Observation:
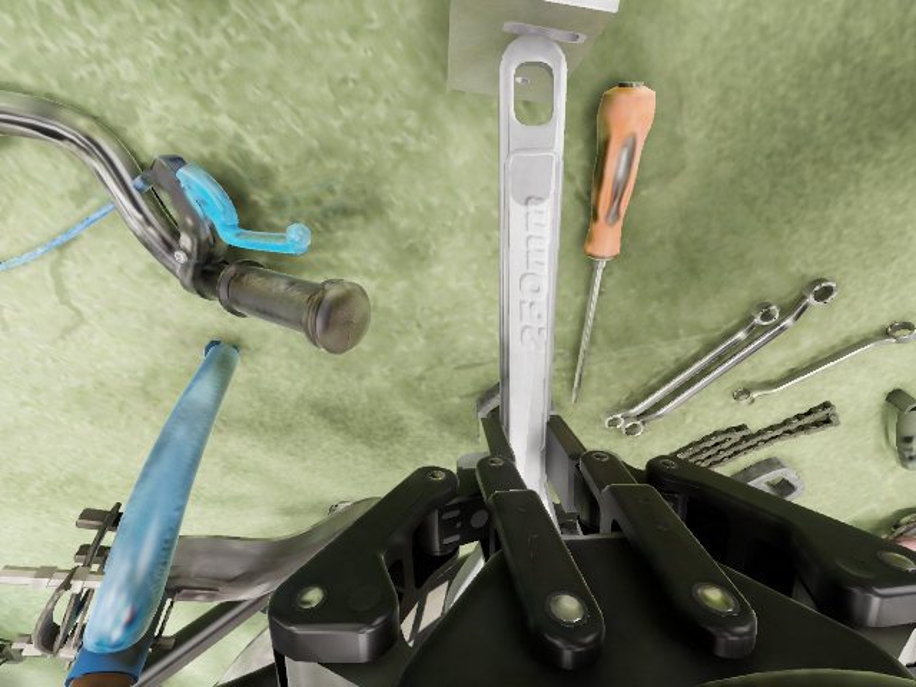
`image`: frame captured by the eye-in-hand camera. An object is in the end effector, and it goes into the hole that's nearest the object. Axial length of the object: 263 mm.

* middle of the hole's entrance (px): (544, 33)
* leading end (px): (533, 35)
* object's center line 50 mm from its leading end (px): (529, 182)
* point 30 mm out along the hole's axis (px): (531, 121)
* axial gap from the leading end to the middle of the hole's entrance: 0.004 m
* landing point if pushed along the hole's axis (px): (535, 22)
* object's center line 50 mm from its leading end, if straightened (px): (512, 183)

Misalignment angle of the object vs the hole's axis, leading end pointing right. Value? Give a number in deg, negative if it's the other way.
-7

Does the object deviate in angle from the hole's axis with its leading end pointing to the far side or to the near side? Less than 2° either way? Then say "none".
far side

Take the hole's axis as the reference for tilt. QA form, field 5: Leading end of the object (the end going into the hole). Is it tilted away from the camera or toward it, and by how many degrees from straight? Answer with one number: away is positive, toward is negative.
3°

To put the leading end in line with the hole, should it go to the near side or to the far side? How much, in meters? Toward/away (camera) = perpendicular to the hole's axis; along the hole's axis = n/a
far side, 0.006 m
